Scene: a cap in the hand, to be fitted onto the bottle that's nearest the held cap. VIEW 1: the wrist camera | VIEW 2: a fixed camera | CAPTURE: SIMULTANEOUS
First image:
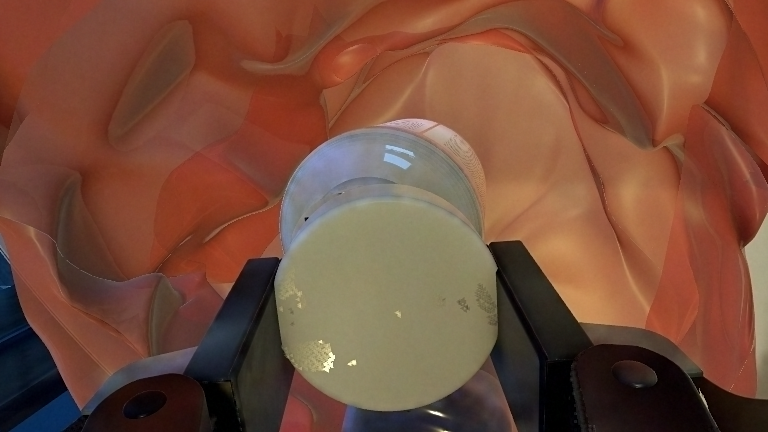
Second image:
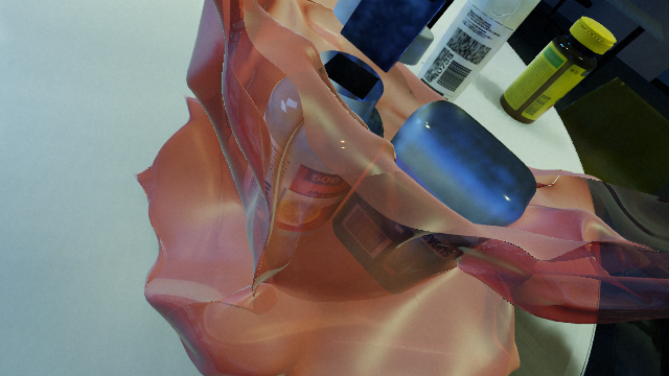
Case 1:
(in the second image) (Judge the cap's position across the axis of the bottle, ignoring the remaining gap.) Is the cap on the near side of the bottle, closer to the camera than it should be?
No
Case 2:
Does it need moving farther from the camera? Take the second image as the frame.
No.
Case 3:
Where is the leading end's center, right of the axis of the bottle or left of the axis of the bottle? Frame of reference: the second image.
Right
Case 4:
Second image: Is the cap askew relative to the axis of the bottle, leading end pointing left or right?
Left
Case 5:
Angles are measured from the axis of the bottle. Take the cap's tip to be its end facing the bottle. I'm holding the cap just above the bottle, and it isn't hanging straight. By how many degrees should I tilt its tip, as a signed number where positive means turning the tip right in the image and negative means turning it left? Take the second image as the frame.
3°
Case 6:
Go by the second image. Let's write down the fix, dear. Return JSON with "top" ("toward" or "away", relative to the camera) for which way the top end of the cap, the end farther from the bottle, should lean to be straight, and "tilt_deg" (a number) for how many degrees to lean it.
{"top": "toward", "tilt_deg": 12}
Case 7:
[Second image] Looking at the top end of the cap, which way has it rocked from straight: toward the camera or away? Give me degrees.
Away from the camera, 12°
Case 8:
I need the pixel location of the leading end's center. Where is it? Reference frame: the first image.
(387, 285)
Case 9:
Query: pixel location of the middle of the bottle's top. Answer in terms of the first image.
(355, 260)
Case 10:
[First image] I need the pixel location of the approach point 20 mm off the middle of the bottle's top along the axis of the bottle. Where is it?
(326, 293)
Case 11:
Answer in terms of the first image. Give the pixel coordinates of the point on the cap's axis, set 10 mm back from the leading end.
(387, 307)
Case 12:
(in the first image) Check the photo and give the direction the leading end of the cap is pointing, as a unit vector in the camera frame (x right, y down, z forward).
[0.00, -0.23, 0.97]
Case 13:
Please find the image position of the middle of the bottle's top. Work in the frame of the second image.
(350, 74)
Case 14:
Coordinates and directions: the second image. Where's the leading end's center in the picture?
(376, 35)
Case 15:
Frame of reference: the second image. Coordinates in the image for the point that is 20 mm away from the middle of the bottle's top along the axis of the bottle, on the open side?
(372, 31)
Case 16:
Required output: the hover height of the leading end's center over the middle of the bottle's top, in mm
15.0 mm
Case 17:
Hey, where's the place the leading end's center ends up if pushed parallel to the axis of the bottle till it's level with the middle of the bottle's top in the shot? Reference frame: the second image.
(360, 66)
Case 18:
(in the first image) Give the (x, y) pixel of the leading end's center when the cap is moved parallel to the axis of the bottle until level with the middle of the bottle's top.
(401, 261)
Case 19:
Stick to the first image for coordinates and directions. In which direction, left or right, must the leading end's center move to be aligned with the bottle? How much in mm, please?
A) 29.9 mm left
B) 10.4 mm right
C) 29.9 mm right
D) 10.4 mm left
D
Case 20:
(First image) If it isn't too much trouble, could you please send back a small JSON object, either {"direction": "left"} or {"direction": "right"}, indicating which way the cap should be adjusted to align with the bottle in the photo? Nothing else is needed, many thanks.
{"direction": "left"}
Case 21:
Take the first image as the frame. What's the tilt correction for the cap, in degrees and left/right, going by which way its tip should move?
12° right
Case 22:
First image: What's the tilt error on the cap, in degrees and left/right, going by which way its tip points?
12° left
